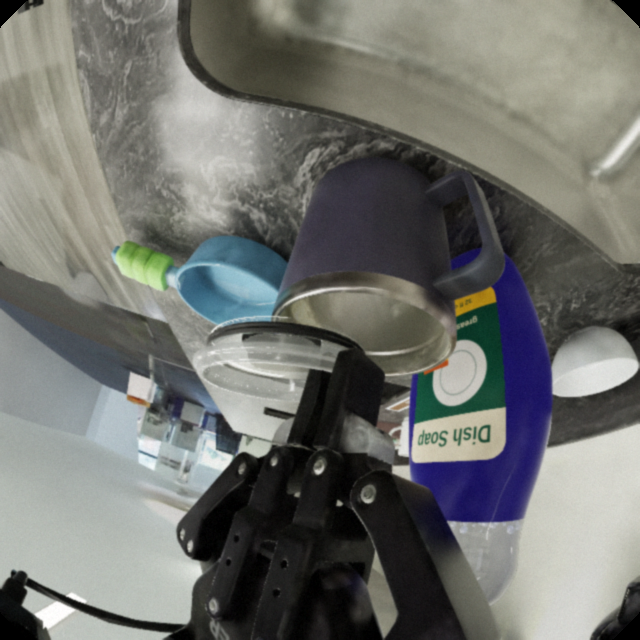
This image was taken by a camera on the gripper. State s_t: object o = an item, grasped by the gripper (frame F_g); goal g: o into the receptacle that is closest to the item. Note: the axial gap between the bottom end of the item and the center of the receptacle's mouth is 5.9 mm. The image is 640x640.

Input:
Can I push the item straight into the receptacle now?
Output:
No. Tilt the item's rear end 8° left and 4° closer to the camera, pivoting on its leading end. Shift the item 36.0 mm right and 10.3 mm closer to the camera. Then push it straight in.
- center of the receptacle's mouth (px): (361, 344)
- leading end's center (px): (286, 349)
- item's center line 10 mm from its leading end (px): (284, 369)
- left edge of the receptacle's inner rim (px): (276, 328)
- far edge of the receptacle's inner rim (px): (348, 373)
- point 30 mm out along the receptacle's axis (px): (353, 405)
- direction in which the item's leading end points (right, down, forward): [0.05, -0.90, 0.43]
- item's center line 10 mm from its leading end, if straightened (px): (281, 368)
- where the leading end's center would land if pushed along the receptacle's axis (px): (288, 339)
